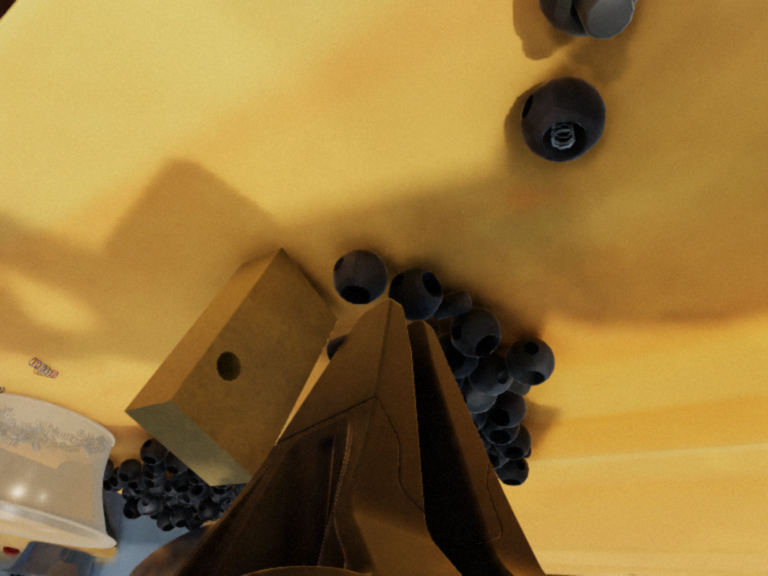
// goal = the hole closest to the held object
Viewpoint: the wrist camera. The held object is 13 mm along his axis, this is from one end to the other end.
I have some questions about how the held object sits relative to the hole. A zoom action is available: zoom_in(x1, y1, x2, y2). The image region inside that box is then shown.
zoom_in(170, 290, 390, 510)
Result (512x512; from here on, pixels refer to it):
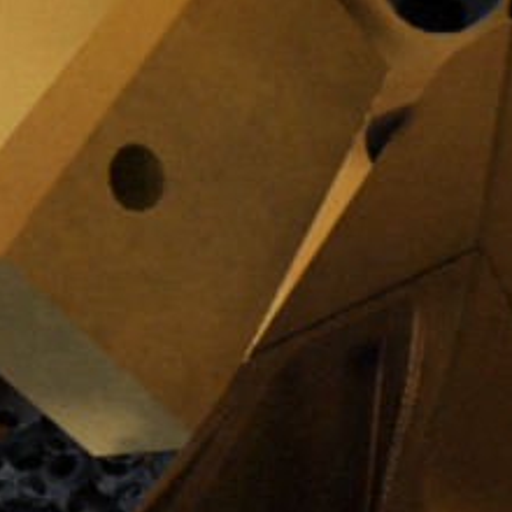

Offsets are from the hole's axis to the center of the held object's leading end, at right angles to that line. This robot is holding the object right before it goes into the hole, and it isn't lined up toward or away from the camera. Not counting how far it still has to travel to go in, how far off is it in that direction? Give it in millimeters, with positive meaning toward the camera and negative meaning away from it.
-3.7 mm

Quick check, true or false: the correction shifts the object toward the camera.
True

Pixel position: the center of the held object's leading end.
(385, 148)

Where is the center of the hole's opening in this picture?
(137, 177)

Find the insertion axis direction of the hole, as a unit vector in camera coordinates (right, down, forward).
[-0.81, 0.25, 0.52]

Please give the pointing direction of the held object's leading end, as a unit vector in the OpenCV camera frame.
[-0.82, 0.34, 0.46]

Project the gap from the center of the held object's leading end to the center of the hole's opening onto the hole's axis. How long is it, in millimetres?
35.3 mm

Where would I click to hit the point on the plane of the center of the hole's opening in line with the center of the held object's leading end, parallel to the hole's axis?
(167, 201)
